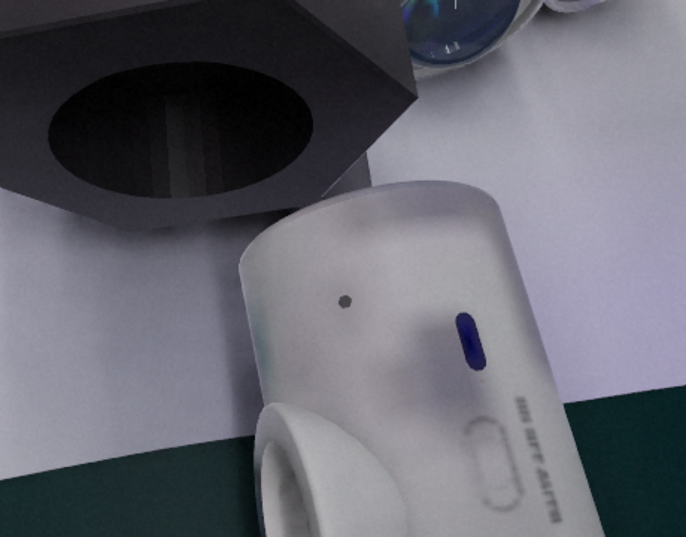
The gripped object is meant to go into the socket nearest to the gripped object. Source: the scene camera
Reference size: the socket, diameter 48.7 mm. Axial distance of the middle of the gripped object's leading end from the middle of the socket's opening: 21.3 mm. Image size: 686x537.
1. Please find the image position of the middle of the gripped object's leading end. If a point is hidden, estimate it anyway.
x=366, y=239
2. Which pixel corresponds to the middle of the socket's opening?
x=182, y=140
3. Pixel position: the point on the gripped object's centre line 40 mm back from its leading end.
x=421, y=459
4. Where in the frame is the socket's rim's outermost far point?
x=200, y=196
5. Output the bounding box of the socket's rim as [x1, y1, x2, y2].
[47, 61, 313, 198]
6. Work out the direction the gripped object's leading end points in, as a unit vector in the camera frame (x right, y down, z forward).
[-0.17, -0.92, 0.35]
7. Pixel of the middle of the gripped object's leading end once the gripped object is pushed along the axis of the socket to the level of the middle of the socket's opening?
x=350, y=138
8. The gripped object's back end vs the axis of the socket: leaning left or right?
Right
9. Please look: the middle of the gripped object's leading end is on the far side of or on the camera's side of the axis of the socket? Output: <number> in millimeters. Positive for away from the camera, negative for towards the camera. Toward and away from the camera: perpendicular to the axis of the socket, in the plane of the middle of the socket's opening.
6.9
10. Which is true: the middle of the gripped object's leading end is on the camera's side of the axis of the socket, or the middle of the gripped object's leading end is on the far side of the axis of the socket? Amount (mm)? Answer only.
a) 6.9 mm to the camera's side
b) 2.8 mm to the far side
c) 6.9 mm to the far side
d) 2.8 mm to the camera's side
c
